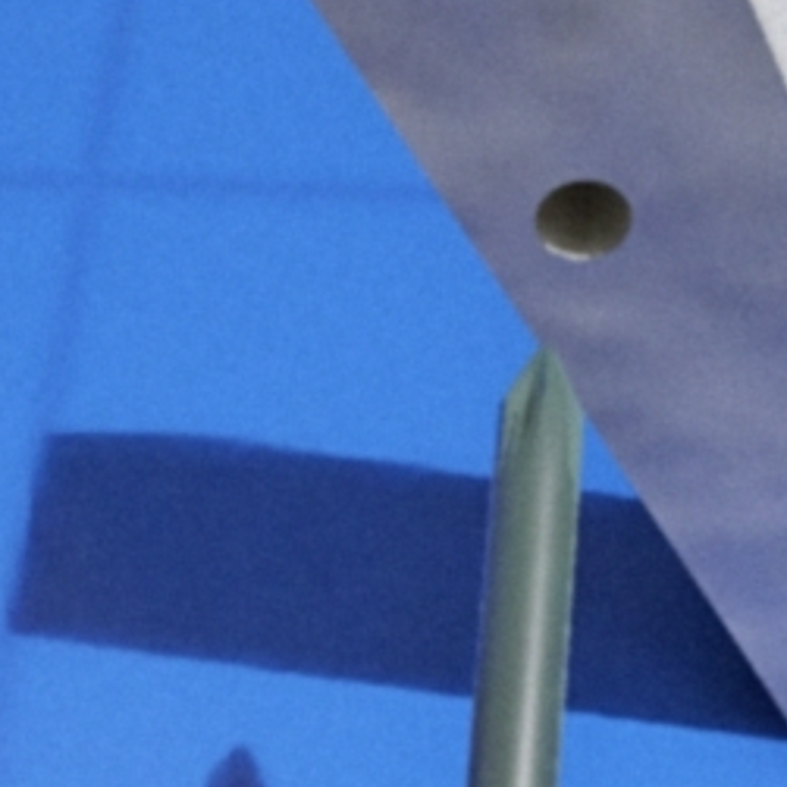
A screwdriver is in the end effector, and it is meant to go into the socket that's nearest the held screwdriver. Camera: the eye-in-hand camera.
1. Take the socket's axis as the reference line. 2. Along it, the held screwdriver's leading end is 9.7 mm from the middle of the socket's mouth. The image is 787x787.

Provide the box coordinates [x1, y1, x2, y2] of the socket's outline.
[534, 180, 631, 259]
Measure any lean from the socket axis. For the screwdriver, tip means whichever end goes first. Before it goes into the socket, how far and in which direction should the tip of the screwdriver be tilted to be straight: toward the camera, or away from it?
8° away from the camera
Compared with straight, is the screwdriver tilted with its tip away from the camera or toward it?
It's tilted with its tip toward the camera.
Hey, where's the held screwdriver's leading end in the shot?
[545, 351]
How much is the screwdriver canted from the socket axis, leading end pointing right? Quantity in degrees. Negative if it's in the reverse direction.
1
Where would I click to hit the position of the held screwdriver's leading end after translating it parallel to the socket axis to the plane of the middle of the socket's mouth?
[551, 251]
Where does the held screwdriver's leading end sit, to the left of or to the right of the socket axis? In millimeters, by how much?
Left, 2.2 mm
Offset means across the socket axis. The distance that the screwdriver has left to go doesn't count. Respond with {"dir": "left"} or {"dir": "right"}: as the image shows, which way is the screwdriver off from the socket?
{"dir": "left"}
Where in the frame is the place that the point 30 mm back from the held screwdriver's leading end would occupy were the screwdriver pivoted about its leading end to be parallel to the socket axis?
[526, 705]
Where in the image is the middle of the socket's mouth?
[583, 221]
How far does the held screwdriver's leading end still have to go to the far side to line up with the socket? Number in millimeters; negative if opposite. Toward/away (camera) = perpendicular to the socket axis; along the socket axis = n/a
-2.7
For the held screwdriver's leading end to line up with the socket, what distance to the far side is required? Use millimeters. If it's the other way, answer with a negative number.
-2.7
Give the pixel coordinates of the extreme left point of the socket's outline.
[534, 221]
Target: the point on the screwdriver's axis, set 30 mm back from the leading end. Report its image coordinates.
[516, 736]
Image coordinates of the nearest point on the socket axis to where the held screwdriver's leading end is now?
[578, 322]
